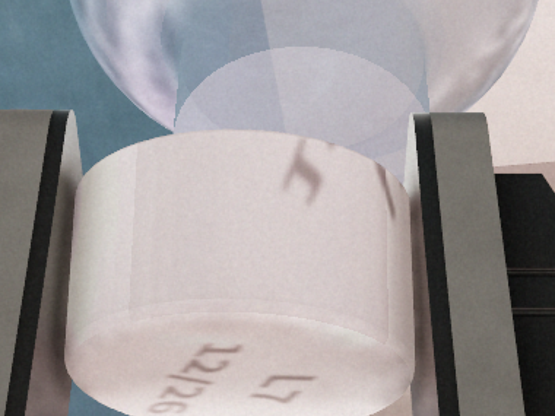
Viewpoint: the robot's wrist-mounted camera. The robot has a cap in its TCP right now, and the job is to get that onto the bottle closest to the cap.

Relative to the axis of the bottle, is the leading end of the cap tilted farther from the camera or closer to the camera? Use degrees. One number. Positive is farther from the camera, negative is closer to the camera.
-22
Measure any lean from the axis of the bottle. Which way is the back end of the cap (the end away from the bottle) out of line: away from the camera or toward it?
Away from the camera
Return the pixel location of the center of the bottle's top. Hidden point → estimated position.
(301, 149)
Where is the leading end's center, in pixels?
(242, 206)
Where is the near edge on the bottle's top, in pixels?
(306, 44)
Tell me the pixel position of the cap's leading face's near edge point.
(243, 127)
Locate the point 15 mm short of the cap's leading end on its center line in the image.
(238, 357)
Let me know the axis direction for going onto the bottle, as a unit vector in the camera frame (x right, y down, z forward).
[0.05, -0.56, 0.83]
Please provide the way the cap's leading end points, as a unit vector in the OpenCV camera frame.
[0.04, -0.82, 0.57]
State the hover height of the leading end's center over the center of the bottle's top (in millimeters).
8.1 mm
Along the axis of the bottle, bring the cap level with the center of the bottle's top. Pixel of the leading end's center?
(245, 150)
